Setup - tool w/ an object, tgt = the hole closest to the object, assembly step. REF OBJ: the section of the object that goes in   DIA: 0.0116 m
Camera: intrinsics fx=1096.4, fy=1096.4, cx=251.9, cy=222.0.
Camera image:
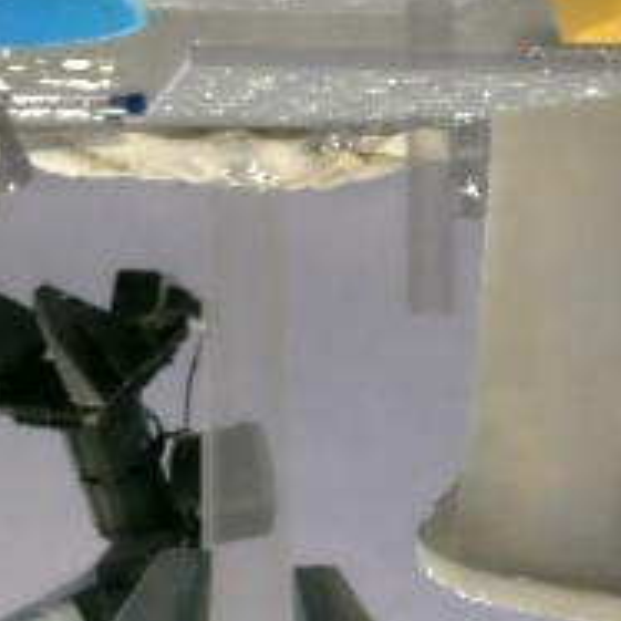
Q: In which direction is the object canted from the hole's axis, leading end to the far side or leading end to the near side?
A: far side
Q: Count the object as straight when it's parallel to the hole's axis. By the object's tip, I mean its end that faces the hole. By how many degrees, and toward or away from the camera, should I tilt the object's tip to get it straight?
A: 13 degrees, toward the camera.
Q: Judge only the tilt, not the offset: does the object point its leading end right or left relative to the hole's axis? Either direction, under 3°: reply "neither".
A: neither
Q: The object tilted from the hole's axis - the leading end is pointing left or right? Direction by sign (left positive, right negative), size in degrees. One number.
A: 1
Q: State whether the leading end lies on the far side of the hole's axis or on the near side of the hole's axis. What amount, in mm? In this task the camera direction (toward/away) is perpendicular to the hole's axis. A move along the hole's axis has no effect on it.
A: Hard to tell from this view: somewhere between 25.0 mm to the near side and 4.0 mm to the near side. A closer look or another angle would help.
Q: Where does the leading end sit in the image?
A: (247,161)
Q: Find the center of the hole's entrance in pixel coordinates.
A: (248,77)
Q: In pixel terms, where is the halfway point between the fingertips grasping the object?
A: (250,548)
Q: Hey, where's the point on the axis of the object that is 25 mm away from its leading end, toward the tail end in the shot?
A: (248,346)
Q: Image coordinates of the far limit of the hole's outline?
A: (248,81)
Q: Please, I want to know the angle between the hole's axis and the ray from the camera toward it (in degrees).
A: 85°
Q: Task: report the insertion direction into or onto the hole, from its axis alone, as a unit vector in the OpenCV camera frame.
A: [0.01, -1.00, -0.04]
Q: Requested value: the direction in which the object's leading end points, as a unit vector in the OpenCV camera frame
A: [-0.01, -0.98, 0.18]
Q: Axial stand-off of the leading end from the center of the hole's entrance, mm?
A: 12.1 mm
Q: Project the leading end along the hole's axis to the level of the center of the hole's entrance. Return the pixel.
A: (247,72)
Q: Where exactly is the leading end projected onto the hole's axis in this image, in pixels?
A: (247,162)
